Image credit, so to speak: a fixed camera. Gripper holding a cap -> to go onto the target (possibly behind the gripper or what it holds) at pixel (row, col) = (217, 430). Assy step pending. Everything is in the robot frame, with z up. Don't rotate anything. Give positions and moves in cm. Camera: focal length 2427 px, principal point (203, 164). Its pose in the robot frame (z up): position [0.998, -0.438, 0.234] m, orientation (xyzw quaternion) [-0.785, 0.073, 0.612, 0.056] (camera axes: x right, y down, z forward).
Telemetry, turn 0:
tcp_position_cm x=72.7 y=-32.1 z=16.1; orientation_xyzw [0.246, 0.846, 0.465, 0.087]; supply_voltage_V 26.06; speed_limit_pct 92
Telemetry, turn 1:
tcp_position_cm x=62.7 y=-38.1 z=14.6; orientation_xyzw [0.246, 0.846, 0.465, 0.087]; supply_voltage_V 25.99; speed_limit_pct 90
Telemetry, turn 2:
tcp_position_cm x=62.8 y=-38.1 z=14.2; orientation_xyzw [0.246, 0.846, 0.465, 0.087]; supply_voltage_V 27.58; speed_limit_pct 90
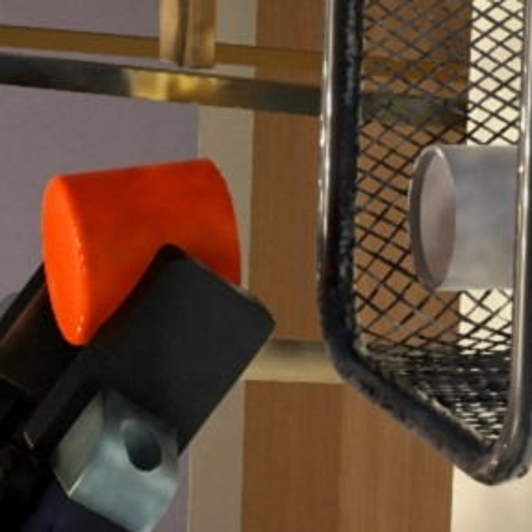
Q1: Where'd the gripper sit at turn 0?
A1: x=72.7 y=-32.1 z=16.1
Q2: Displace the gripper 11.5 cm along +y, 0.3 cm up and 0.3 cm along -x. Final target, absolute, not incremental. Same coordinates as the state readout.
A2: x=62.5 y=-26.6 z=14.5
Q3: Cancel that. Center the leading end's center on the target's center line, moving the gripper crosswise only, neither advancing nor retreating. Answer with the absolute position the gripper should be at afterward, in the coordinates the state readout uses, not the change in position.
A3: x=62.9 y=-37.7 z=14.2
